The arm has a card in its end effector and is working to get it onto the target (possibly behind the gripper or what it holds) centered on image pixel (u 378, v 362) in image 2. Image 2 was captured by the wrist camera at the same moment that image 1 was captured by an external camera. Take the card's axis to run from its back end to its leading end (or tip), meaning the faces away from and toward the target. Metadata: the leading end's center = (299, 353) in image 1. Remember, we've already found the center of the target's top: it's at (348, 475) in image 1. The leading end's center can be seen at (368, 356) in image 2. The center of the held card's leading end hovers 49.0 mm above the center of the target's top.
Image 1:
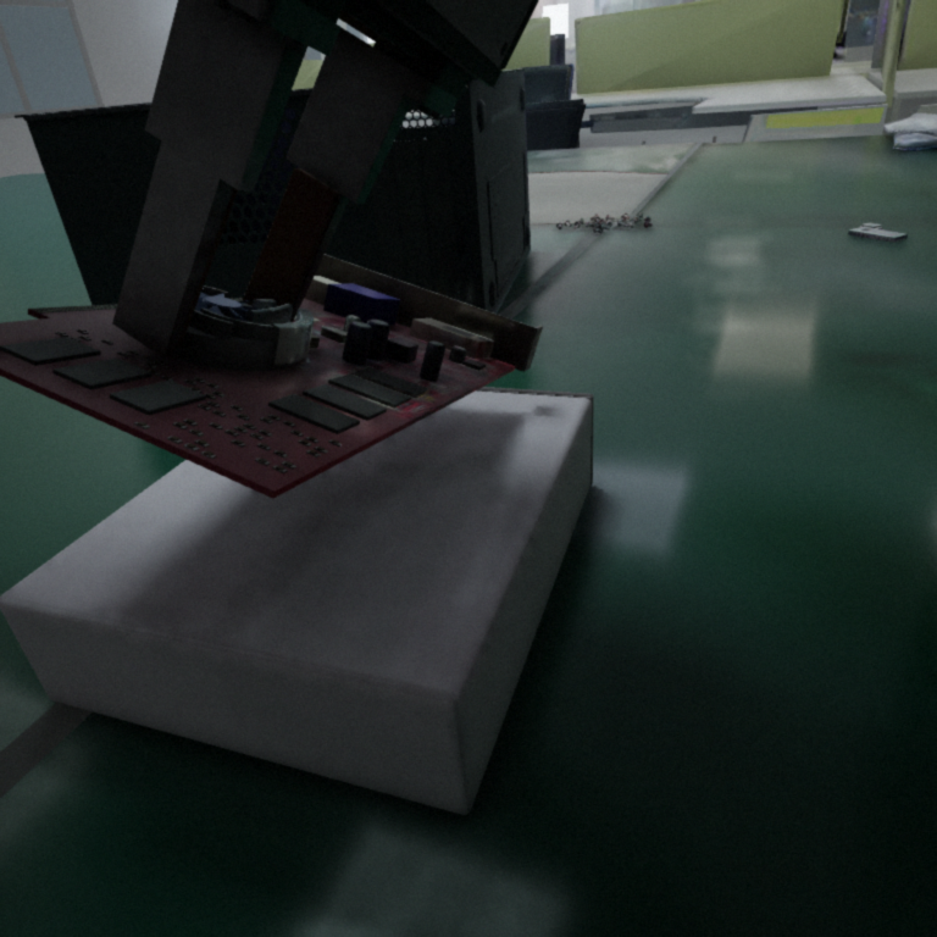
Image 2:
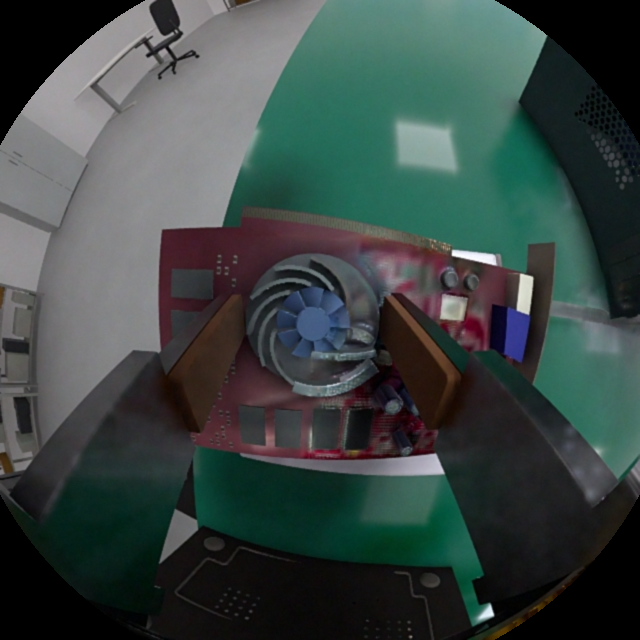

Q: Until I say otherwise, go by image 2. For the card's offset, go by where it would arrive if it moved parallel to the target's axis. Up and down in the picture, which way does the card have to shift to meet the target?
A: Down

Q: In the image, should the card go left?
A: No

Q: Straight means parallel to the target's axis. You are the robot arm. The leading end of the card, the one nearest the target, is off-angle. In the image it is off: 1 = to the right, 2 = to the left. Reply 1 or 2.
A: 2

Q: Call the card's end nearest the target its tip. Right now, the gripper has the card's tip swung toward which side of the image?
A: Left

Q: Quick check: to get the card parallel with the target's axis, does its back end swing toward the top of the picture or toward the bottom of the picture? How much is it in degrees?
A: 17 degrees up

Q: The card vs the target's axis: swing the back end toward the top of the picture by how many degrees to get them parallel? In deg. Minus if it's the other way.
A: 17

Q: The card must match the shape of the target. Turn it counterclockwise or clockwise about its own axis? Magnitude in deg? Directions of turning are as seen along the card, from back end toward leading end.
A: 1 degree counterclockwise
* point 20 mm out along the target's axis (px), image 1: (338, 426)
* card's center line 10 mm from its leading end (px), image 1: (305, 323)
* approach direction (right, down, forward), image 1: [0.08, 0.86, 0.50]
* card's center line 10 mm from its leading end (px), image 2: (374, 365)
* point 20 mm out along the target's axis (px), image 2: (380, 364)
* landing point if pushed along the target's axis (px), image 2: (366, 354)
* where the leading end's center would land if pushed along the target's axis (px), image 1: (327, 484)

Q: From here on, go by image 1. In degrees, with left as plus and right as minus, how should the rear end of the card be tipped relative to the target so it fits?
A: +21°

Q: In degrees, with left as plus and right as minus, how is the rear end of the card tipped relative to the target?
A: -21°
